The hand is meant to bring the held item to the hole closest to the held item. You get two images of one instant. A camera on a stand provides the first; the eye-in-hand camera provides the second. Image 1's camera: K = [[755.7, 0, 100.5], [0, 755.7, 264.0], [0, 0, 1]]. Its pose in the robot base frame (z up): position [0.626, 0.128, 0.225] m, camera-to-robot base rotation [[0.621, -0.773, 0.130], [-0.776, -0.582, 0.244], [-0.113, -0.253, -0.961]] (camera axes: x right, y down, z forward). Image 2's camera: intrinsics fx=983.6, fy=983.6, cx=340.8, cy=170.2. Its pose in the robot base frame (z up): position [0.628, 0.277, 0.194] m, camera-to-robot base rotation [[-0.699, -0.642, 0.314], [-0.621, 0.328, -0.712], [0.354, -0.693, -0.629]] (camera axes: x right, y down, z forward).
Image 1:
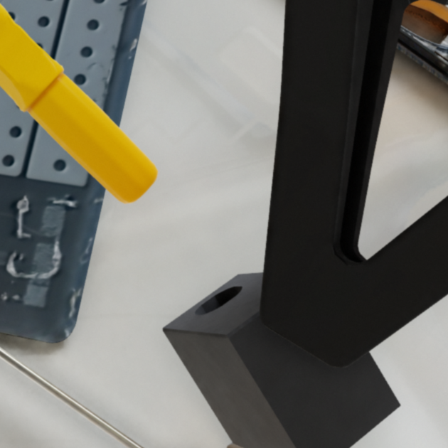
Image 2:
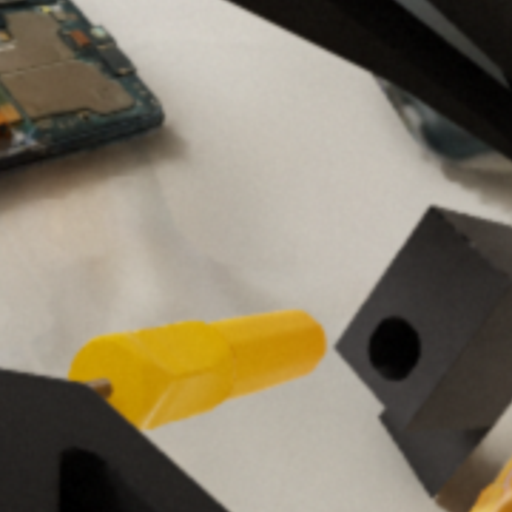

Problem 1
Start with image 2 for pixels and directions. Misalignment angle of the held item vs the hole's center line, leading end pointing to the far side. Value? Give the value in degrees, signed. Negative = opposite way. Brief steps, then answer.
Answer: Leading end at (302, 341)
50 mm back along its center line: (110, 388)
If it were straight, that would be at (54, 326)
The difference has a component of 51.2 px to the near side
At about 4.78 px/mm, that's 51.2 / 4.78 = 10.7 mm
Its back end leans asin(10.7 / 50) = 12° that way, so its leading end points to the far side
Answer: 12
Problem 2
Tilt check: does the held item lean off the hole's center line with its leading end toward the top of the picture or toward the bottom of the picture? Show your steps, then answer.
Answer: Leading end at (302, 341)
50 mm back along its center line: (110, 388)
If it were straight, that would be at (54, 326)
The difference has a component of 57.0 px toward the bottom of the picture
At about 7.92 px/mm, that's 57.0 / 7.92 = 7.2 mm
Its back end leans asin(7.2 / 50) = 8° that way, so its leading end points toward the top of the picture
Answer: up
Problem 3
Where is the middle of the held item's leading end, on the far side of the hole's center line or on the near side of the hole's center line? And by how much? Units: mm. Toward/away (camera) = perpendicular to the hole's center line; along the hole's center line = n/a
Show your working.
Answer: Image 2: leading end at (302, 341), hole at (393, 348)
Image 1: leading end at (144, 190), hole at (218, 300)
Let g be the gap along the axis, d the offset away from image 2's camera, and s the offset downward in image 2
s ≈ -0.3 mm
In image 2 it looks 15.6 mm out along the axis: 0.58 g + 0.81 d = 15.6
In image 1 it looks 29.3 mm out along the axis: 0.97 g + 0.19 d + 0.12 s = 29.3
Solving: g = 30.8 mm, d = -2.8 mm
Answer: near side, 2.8 mm
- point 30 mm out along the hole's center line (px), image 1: (150, 189)
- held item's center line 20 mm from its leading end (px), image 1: (80, 127)
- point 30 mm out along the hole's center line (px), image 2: (292, 342)
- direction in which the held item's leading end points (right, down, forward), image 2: [0.45, 0.04, 0.89]
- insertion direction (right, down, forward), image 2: [0.63, 0.17, 0.76]
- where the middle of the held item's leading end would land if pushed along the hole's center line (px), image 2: (405, 347)
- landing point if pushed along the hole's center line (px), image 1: (214, 305)
